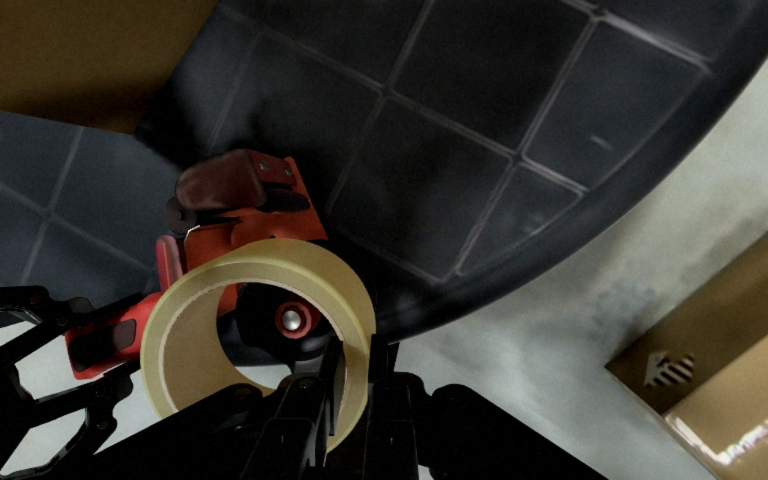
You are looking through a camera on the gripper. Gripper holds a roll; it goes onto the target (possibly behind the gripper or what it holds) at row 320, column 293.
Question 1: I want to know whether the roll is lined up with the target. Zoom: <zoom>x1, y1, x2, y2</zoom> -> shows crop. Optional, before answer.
<zoom>130, 200, 410, 480</zoom>
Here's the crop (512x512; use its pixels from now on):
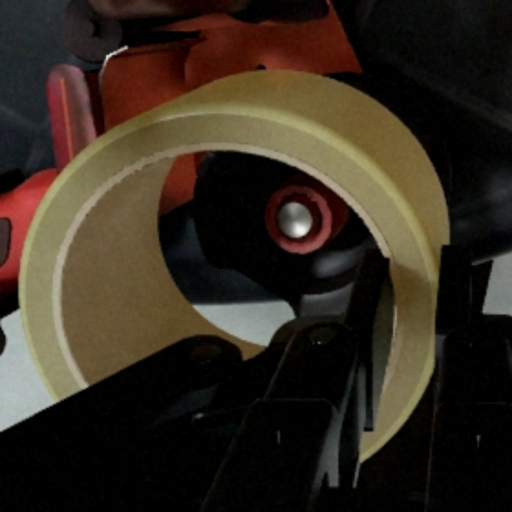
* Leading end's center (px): (285, 230)
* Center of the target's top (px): (298, 219)
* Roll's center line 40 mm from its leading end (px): (241, 294)
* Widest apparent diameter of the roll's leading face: 329 px
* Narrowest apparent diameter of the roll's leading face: 306 px
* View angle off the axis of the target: 27°
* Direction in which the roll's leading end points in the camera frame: [0.01, -0.16, 0.99]
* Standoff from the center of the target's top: 0.0074 m
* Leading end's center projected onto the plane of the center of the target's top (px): (294, 222)
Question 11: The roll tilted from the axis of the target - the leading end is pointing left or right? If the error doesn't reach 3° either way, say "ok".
Left
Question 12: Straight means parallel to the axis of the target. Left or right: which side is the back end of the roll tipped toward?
Right
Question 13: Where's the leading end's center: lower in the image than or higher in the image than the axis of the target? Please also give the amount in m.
Lower, 0.0011 m
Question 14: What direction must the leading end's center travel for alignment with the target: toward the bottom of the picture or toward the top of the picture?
Up
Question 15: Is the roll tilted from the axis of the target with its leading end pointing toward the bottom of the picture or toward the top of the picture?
Up
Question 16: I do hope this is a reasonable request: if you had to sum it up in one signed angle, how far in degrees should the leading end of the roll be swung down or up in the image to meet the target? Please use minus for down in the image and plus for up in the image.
-4°
